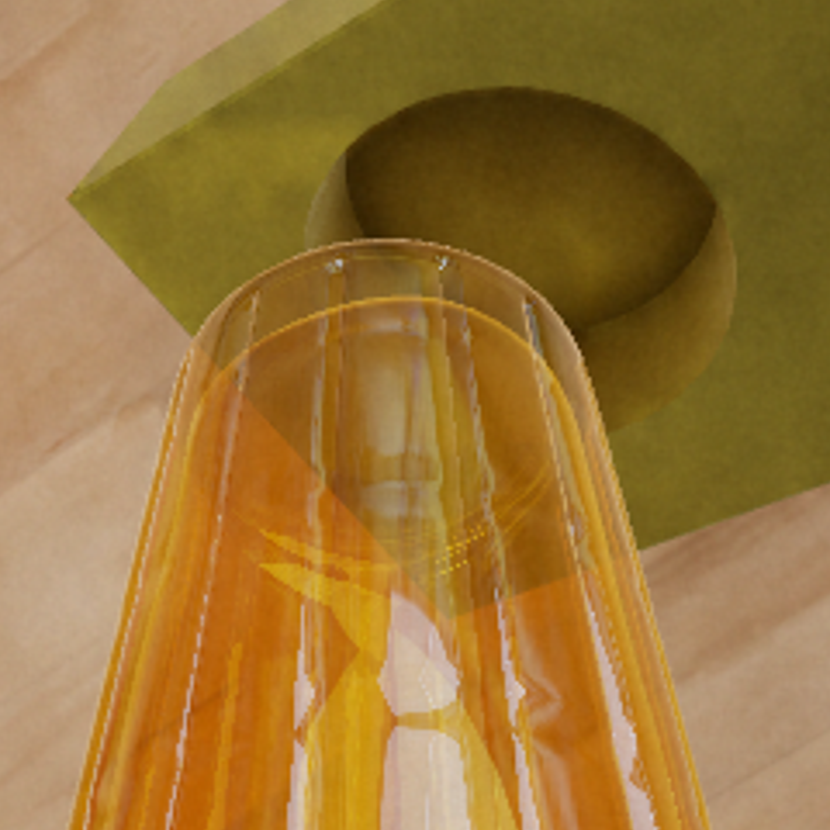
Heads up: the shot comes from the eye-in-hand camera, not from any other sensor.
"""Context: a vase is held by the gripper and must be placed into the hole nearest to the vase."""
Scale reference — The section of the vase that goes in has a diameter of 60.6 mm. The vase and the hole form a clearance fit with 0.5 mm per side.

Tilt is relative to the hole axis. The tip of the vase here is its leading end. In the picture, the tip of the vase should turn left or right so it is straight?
right

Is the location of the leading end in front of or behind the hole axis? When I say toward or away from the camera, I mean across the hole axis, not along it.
behind

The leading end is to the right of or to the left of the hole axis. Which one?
left

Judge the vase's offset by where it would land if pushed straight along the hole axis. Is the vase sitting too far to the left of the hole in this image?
Yes

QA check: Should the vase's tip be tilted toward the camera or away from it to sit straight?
The tip should be tilted 3° toward the camera.

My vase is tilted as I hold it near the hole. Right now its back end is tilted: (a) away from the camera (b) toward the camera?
b
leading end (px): (383, 400)
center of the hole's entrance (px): (514, 280)
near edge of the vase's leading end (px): (411, 234)
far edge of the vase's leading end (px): (358, 541)
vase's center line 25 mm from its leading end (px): (385, 534)
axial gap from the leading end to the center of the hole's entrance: 6 mm
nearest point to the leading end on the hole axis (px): (510, 307)
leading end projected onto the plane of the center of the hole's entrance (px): (390, 371)
